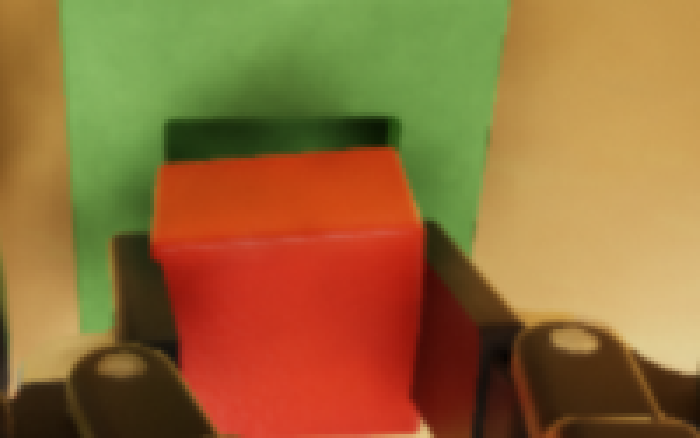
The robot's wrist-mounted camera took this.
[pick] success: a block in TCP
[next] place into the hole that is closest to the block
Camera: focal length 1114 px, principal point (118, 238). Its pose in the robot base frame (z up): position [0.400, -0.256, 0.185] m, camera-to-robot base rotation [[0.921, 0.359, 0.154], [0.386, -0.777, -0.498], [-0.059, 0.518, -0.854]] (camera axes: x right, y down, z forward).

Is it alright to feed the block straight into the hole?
Not yet. Roll the block 5° clockwise, as seen from its rear end. Shift the block 0.15 cm nearer to the camera. Then guide it straight in.
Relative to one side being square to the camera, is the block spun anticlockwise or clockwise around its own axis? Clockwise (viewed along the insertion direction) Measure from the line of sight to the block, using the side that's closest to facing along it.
Clockwise
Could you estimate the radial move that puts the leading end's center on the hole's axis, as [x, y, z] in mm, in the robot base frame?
[-0.6, 1.4, 0.0]
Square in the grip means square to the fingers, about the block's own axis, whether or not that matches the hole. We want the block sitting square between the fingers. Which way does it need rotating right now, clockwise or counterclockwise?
It needs rotating clockwise, by 6°.
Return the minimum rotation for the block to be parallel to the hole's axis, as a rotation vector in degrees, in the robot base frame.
[1, 1, 0]
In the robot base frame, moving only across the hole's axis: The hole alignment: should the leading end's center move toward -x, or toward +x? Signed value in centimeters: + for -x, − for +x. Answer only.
0.06
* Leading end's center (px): (280, 253)
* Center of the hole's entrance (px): (277, 217)
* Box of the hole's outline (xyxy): [163, 116, 402, 309]
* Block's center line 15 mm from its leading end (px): (286, 305)
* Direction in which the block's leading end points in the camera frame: [0.07, -0.49, 0.87]
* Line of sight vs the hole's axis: 30°
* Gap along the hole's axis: 0.86 cm
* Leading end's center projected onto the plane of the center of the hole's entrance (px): (277, 225)
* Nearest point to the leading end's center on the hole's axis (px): (281, 245)
